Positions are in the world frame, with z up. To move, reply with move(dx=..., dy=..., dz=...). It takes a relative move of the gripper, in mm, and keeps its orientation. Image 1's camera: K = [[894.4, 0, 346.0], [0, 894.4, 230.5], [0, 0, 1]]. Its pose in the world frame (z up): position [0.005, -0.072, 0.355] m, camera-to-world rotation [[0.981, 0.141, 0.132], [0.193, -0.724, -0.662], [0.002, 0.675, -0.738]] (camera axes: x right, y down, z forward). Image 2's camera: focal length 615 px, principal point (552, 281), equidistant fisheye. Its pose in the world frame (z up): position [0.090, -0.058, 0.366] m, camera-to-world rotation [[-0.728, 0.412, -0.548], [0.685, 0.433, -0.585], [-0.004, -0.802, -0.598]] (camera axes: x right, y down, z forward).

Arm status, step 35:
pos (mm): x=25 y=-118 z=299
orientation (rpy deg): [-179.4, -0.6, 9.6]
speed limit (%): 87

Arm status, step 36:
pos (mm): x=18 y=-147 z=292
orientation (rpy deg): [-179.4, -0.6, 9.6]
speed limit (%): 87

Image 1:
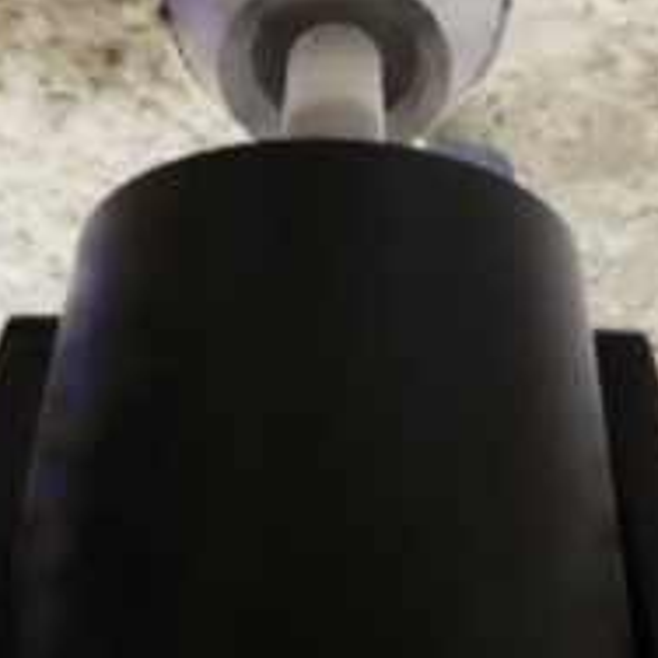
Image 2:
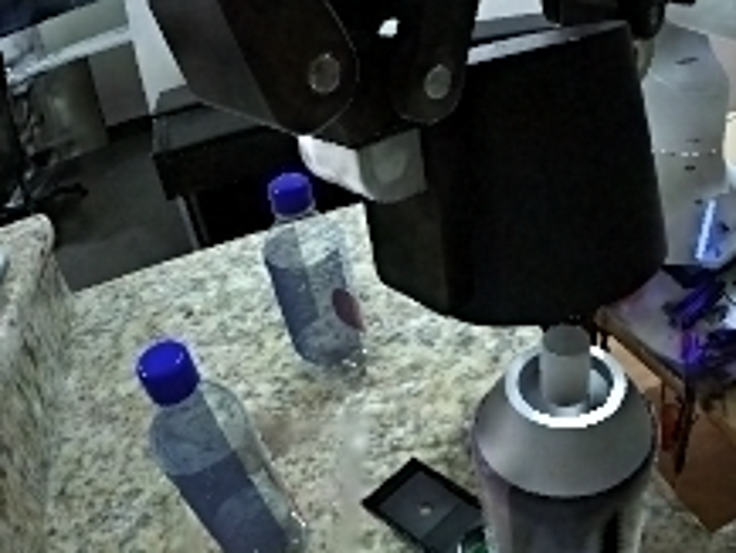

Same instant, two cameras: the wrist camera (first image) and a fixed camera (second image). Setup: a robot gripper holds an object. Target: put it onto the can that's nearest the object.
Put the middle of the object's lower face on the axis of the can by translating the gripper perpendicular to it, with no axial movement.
move(dx=-1, dy=4, dz=0)
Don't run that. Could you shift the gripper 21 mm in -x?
move(dx=-21, dy=0, dz=0)
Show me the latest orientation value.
[-179.4, -0.6, 9.6]
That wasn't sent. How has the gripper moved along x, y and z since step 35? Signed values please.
x=-7 y=-29 z=-7
